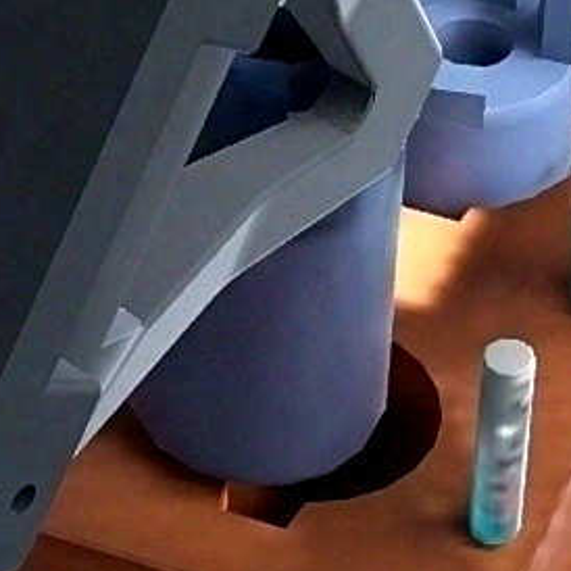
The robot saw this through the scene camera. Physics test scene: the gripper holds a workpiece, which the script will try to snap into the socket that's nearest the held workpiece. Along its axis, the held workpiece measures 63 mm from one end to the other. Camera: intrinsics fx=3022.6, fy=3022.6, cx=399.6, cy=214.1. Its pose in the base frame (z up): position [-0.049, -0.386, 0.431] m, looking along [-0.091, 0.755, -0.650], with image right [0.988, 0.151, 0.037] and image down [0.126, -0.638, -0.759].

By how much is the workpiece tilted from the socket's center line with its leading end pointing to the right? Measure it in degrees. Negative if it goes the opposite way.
-1

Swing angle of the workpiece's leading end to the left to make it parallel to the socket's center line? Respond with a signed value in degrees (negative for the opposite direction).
-1

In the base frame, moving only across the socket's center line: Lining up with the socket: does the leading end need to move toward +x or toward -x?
+x

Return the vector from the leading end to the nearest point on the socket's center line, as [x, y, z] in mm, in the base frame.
[6.3, -0.5, 0.0]

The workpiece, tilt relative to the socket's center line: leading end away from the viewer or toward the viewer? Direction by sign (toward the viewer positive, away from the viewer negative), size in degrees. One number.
1

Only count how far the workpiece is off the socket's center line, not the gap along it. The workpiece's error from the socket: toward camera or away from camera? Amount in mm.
Away from camera, 1.5 mm.

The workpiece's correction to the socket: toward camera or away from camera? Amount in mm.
Toward camera, 1.5 mm.

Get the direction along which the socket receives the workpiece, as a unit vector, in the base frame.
[0.00, 0.00, -1.00]

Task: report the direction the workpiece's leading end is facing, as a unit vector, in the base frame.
[-0.02, -0.03, -1.00]
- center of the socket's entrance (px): x=310, y=421
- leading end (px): x=256, y=400
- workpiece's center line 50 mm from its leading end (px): x=271, y=43
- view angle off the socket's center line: 46°
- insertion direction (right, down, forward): [-0.04, 0.76, 0.65]
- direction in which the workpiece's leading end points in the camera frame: [-0.06, 0.77, 0.63]
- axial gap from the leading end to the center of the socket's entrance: 1.7 mm
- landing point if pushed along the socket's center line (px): x=256, y=411
